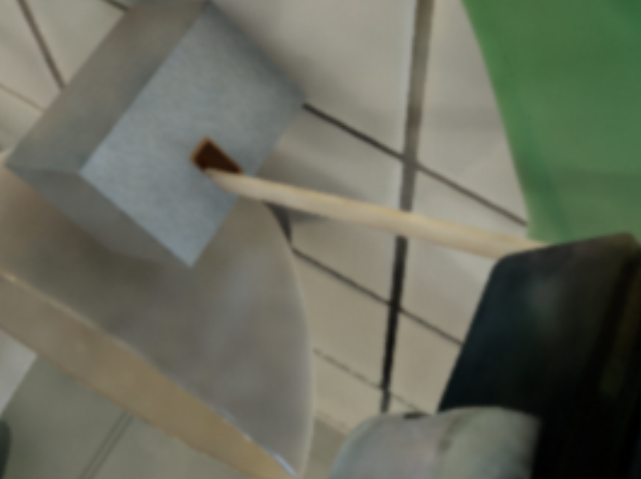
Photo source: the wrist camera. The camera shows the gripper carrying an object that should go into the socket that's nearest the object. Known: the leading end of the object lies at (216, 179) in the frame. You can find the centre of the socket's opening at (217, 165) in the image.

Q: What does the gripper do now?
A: Swing the object's rear end 3° up in the image and 9° away from the camera, pivoting on its leading end. Move the object 2.9 mm up in the image. Then guide it straight in.

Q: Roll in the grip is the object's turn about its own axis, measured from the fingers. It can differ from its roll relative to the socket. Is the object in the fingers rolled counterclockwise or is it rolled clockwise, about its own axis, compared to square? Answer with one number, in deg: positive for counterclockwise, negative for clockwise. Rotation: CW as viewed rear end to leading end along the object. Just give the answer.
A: -1
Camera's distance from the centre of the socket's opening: 25.6 cm
